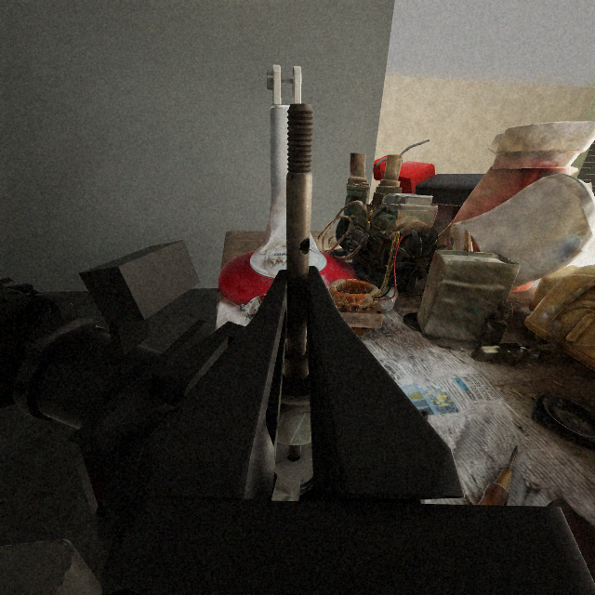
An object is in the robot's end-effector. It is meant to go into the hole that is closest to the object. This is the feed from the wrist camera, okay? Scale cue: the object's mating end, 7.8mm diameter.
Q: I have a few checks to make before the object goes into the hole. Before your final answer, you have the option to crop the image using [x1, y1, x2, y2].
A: [250, 400, 350, 500]
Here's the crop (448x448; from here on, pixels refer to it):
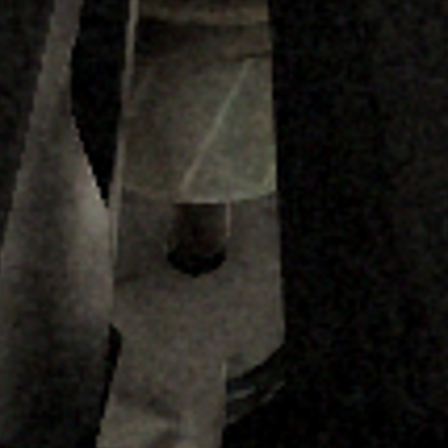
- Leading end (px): (199, 228)
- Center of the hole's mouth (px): (196, 246)
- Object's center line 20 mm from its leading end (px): (201, 135)
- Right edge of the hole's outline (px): (227, 247)
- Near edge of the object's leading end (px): (199, 258)
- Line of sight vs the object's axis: 30.5°
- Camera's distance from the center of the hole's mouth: 19.0 cm
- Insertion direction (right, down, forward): [-0.02, 0.90, 0.44]
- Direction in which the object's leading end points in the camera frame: [-0.02, 0.87, 0.50]
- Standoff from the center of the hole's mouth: 4.5 mm
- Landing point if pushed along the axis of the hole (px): (199, 250)

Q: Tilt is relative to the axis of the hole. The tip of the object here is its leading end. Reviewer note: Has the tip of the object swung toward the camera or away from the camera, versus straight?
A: The tip has swung 3.9° away from the camera.

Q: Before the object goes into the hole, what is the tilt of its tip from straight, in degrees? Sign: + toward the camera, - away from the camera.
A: -3.9°

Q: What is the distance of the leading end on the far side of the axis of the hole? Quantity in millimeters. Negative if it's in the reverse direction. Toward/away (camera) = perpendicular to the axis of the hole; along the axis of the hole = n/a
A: -0.6
